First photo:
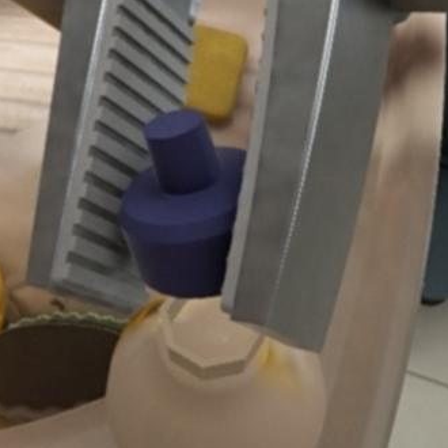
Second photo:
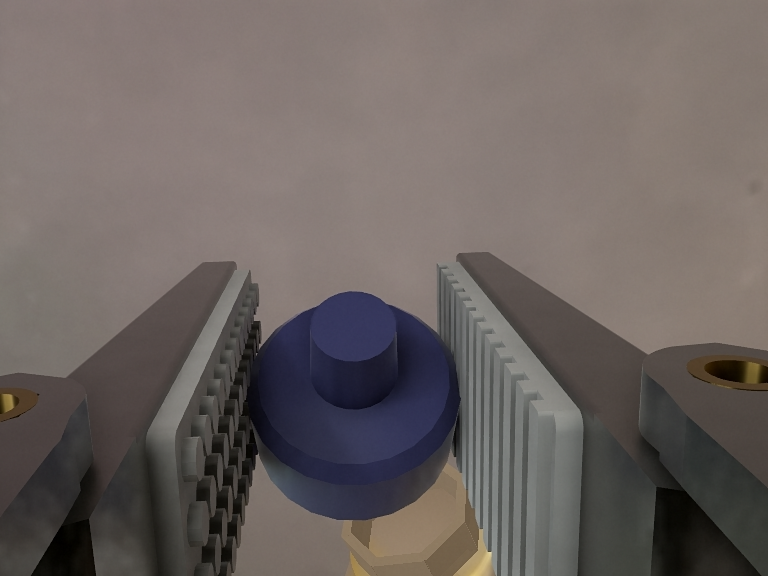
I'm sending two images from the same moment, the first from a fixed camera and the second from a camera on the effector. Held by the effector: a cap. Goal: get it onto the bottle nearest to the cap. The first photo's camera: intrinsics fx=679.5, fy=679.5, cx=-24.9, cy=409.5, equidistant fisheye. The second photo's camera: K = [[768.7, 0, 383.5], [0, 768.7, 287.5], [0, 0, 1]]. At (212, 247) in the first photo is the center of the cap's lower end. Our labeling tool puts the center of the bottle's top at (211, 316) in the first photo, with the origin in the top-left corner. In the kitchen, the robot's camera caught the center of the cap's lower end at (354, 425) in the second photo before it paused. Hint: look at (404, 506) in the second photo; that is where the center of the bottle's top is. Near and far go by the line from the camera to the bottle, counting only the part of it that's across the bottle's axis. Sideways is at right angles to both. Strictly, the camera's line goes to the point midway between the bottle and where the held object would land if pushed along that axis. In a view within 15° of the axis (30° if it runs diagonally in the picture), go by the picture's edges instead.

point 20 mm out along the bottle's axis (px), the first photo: (207, 261)
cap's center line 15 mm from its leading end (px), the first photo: (186, 165)
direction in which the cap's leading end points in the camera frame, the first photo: [0.43, 0.66, 0.62]
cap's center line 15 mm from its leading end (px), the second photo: (353, 361)
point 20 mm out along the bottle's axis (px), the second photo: (354, 413)
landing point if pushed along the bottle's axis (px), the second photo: (406, 520)
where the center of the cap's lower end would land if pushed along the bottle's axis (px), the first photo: (216, 305)
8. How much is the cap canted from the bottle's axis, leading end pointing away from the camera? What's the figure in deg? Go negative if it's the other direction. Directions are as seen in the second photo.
+23
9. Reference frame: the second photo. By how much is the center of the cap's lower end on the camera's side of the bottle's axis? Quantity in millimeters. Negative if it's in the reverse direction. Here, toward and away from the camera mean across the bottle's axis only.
+2.4
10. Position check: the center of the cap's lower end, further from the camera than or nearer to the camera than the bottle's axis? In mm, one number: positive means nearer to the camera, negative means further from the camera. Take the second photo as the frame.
+2.4
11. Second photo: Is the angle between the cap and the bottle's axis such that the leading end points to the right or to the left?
left
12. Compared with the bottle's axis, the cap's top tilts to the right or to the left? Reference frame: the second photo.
right
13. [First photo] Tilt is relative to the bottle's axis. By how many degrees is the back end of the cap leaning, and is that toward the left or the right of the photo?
10°, toward the left.
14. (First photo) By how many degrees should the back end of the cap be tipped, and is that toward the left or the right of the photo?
10°, toward the right.
